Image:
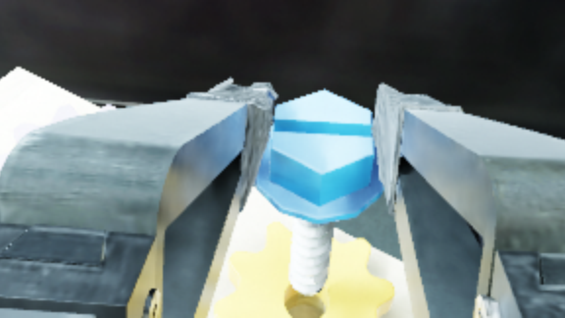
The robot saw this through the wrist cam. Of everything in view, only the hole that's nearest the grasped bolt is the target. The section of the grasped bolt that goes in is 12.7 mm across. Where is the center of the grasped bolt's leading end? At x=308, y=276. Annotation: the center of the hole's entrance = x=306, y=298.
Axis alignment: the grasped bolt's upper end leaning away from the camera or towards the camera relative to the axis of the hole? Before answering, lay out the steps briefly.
If it were straight, the grasped bolt would be seen about 28° from end-on
It's seen about 33° from end-on
Its upper end leans 33 - 28 = 5° away from the camera, so its leading end points towards the camera
Answer: away

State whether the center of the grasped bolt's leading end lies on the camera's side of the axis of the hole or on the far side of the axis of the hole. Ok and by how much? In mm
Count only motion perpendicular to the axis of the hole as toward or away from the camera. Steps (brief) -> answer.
Leading end at x=308, y=276, hole at x=306, y=298
Gap along the axis ≈ 12.5 mm
Pushed straight in, it lands at x=305, y=298
Its miss has a component of 0.3 px away from the camera
Scale that way ≈ 3.41 px/mm
Offset = 0.3 / 3.41 = 0.1 mm
Answer: 0.1 mm to the far side

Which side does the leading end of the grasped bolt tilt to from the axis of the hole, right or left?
right

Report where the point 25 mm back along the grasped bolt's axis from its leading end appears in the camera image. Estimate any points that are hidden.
x=314, y=220

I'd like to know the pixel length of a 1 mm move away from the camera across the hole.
3.4
